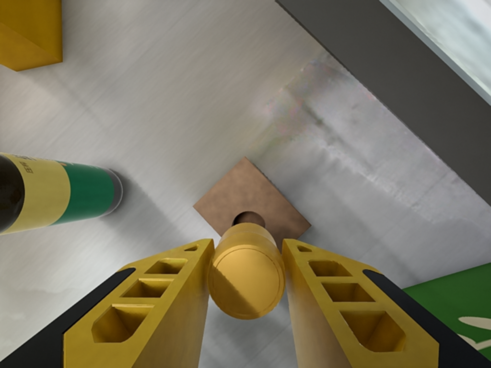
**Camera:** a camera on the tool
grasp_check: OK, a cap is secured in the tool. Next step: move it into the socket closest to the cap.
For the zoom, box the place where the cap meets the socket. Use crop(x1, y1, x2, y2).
crop(180, 190, 320, 330)
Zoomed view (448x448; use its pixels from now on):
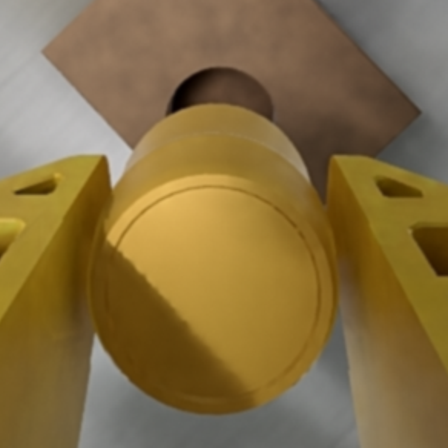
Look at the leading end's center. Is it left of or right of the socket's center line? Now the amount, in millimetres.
1.2 mm right
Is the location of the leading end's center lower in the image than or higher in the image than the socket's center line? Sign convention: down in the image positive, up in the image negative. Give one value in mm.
-6.2
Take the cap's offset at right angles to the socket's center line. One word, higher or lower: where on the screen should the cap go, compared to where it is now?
lower
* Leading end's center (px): [215, 197]
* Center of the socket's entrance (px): [220, 122]
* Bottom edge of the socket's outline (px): [220, 179]
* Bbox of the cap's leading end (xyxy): [121, 103, 309, 291]
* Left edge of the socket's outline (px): [164, 122]
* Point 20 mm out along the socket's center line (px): [219, 137]
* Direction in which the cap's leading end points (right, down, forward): [0.02, 0.01, 1.00]
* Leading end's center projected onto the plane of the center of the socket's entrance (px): [224, 104]
